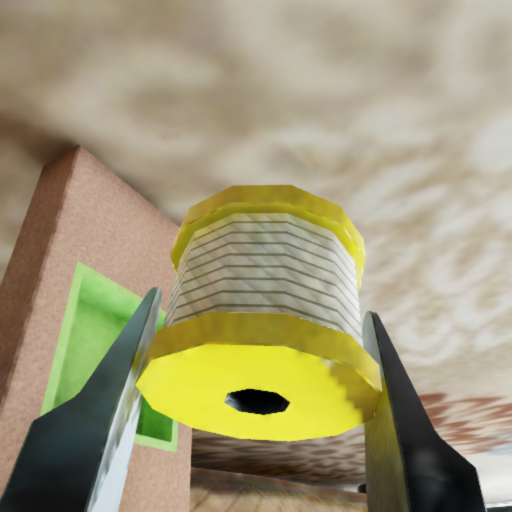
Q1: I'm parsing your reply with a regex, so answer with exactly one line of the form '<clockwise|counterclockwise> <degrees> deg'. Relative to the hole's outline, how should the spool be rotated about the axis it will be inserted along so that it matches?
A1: counterclockwise 8 deg
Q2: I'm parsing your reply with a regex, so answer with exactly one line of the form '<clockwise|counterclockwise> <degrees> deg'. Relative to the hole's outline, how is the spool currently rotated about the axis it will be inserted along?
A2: clockwise 8 deg
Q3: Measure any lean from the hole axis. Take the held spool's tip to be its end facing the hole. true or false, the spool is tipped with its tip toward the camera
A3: false
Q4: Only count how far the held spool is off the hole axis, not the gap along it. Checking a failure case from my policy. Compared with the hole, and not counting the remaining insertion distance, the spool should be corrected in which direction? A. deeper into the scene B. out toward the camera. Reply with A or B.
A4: A
